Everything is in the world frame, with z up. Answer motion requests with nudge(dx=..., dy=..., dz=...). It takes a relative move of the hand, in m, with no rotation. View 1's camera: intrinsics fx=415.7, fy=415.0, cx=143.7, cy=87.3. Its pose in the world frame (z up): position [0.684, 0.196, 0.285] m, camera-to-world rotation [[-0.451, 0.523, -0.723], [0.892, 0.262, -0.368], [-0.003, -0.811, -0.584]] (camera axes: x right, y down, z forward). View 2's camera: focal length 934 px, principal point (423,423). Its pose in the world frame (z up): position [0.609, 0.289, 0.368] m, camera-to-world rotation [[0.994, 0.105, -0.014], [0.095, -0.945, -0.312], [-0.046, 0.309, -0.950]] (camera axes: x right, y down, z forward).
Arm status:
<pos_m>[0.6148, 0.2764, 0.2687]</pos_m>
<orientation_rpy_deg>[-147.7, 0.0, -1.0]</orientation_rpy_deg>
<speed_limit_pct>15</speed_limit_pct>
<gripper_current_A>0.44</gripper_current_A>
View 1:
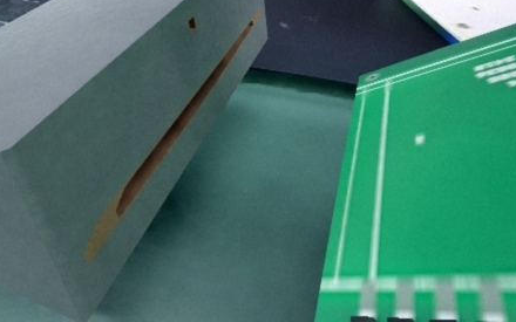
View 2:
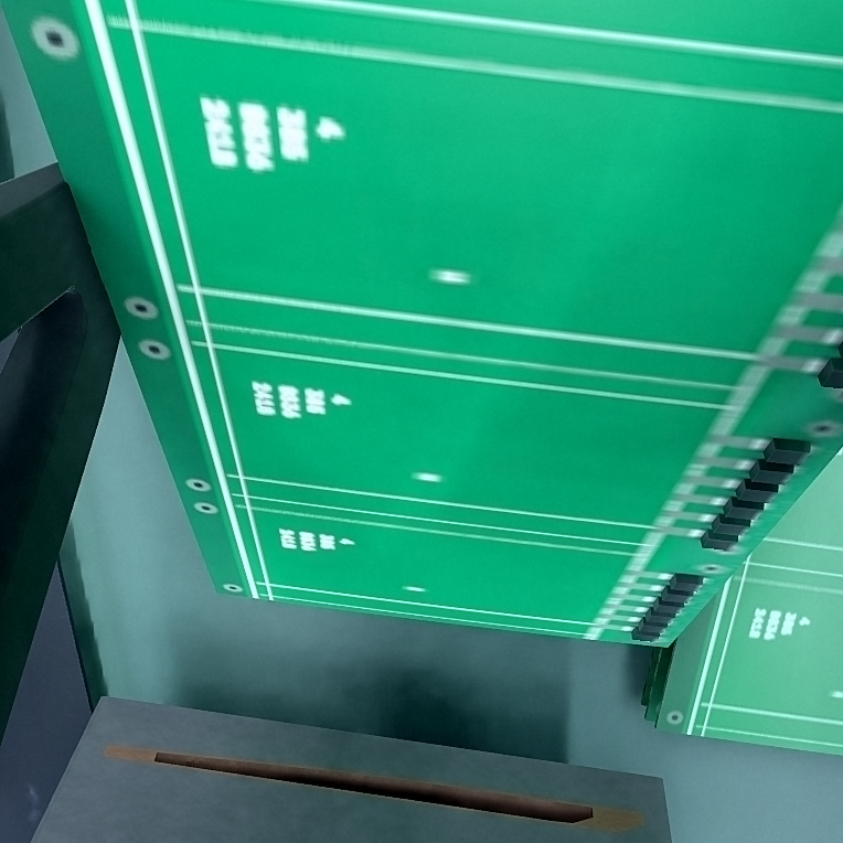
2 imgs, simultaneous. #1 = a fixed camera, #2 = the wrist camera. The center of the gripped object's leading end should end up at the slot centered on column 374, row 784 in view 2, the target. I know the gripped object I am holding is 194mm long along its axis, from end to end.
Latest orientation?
[-147.7, 0.0, -1.0]

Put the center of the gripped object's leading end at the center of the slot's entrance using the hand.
nudge(dx=-0.0090, dy=-0.0334, dz=0.0046)
